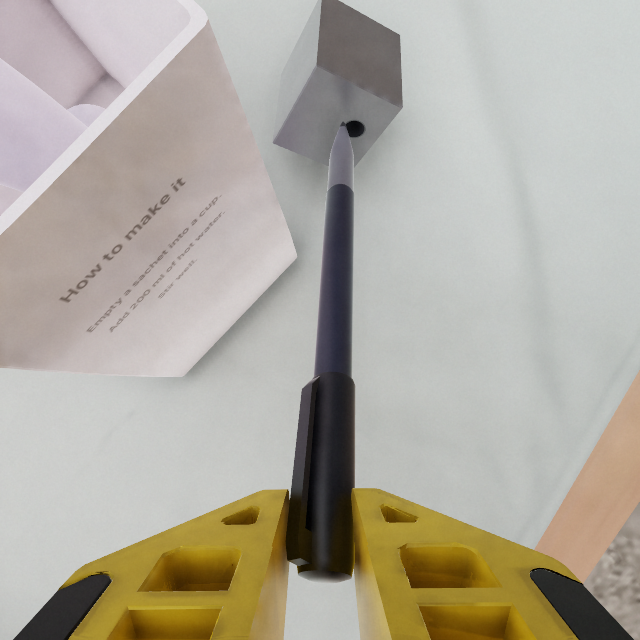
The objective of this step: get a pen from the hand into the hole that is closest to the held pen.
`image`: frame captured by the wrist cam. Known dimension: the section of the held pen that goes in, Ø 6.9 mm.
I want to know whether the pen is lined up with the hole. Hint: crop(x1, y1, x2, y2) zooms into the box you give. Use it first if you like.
crop(270, 70, 430, 230)
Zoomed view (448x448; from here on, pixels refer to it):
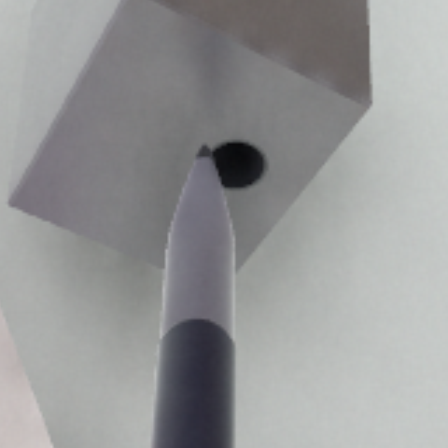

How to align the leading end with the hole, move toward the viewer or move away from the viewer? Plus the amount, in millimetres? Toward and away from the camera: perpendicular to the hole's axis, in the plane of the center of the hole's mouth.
5.6 mm away

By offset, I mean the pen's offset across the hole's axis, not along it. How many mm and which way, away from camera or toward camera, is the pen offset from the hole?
5.6 mm toward the camera.

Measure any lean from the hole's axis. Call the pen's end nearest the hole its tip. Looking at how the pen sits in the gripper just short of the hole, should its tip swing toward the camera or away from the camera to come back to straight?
Its tip should swing 11° toward the camera.

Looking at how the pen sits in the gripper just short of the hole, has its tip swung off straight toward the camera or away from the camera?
Its tip has swung 11° away from the camera.

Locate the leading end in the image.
(204, 146)

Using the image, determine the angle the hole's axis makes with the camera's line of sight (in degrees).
42

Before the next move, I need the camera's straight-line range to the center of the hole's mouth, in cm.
19.7 cm

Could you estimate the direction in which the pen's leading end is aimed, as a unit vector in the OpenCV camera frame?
[0.05, -0.79, 0.61]

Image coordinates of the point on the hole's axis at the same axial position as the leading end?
(235, 181)

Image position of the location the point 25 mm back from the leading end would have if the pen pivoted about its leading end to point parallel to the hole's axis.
(199, 293)

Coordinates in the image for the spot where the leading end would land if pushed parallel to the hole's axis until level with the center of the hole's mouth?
(205, 130)
